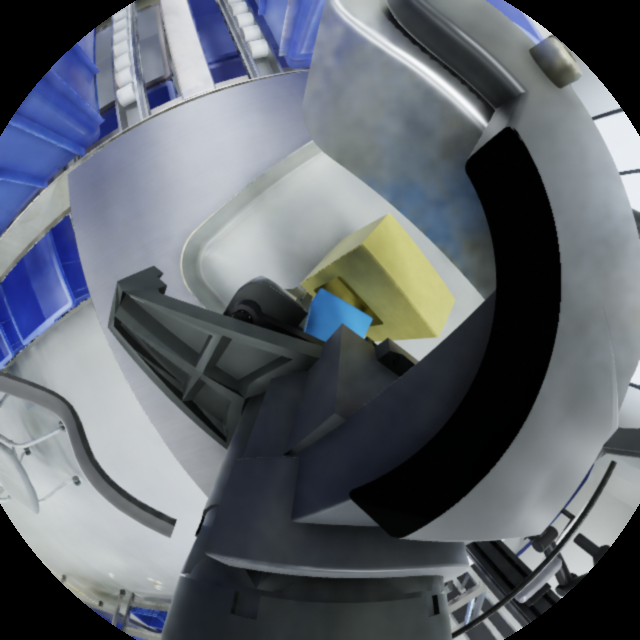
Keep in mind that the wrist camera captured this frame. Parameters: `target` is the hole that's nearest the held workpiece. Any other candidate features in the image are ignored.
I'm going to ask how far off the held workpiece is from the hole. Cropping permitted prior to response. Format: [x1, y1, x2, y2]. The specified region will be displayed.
[260, 240, 400, 380]
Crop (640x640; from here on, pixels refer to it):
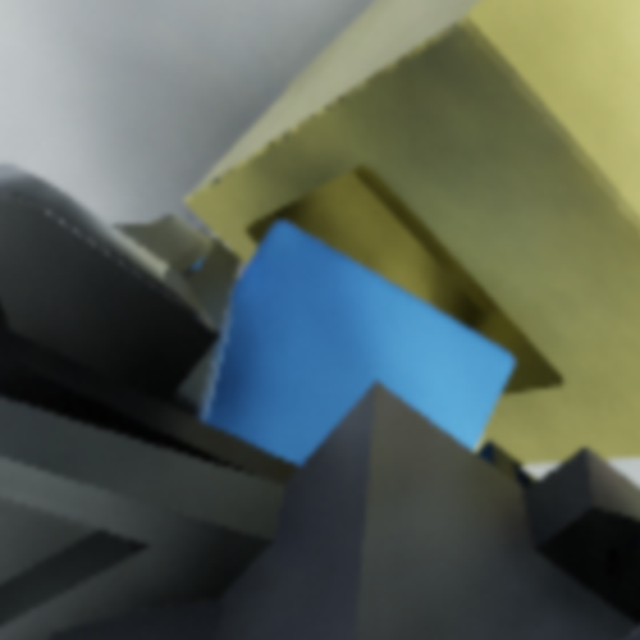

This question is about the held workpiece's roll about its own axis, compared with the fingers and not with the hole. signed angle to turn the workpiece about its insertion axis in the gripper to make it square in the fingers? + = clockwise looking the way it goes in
+12.9°

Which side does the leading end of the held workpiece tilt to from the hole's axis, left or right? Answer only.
Left

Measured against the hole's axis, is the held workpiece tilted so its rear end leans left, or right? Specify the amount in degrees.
8.2 degrees right

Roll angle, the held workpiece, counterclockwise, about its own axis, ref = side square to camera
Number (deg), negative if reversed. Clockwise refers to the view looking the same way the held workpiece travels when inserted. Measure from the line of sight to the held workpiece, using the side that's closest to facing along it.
-2.9

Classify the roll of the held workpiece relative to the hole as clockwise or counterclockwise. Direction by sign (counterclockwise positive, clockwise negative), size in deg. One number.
+18.8

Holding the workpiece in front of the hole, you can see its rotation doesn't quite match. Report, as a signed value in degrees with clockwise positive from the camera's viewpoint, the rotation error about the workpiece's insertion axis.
-18.8 degrees

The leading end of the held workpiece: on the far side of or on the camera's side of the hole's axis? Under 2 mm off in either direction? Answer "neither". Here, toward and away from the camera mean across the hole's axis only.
neither
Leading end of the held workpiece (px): (366, 332)
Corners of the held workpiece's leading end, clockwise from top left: (279, 211), (521, 353), (437, 431), (236, 314)
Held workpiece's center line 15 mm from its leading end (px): (320, 415)
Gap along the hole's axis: 6.8 mm
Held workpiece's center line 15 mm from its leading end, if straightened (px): (307, 408)
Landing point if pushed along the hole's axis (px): (392, 299)
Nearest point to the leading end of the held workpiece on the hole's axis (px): (369, 334)
